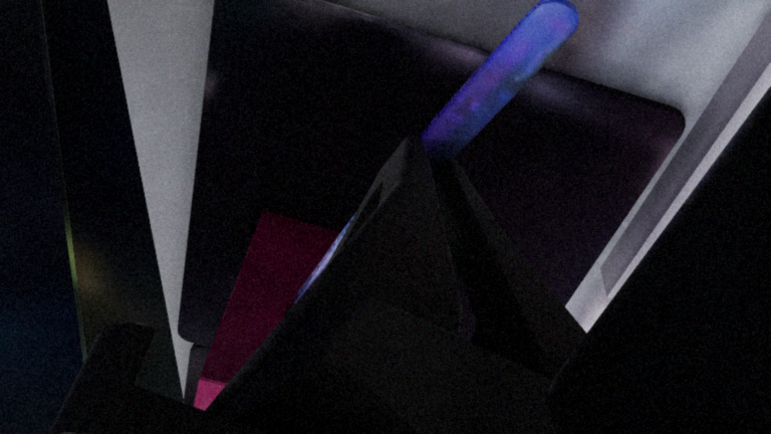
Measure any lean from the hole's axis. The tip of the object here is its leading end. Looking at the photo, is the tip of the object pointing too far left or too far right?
It's pointing too far left.
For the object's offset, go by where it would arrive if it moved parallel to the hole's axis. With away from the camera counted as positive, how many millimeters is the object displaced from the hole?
3.3 mm
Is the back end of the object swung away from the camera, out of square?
No
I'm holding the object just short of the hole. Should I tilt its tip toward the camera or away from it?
Toward the camera.
